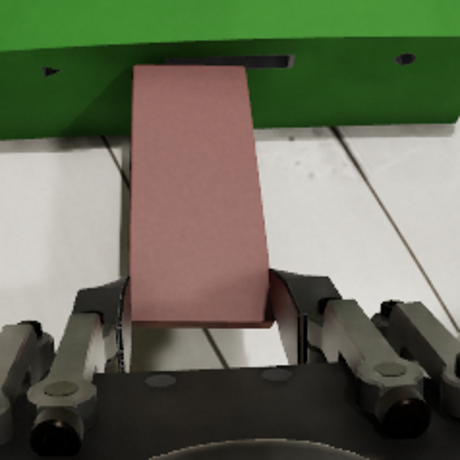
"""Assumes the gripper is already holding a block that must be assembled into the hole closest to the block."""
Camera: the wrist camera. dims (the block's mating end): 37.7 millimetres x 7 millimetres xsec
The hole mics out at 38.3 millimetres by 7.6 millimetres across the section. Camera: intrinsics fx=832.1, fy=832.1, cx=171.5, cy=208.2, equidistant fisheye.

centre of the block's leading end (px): [188, 70]
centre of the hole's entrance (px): [230, 63]
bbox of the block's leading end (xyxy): [131, 63, 245, 77]
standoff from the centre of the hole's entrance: 1.8 mm
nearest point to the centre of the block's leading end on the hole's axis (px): [230, 67]
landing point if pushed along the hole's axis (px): [188, 65]
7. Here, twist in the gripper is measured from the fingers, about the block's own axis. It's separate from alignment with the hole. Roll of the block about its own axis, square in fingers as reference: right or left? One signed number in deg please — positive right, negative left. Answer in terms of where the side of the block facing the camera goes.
6
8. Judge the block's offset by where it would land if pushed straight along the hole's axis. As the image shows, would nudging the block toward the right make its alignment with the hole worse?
No
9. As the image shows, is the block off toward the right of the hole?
No
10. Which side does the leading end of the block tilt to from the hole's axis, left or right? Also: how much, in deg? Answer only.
0 degrees
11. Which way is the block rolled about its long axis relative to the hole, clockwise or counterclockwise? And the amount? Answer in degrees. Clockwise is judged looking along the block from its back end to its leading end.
6 degrees clockwise
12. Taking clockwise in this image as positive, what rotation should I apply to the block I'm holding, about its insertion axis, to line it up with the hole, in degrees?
-6°
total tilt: 2 degrees
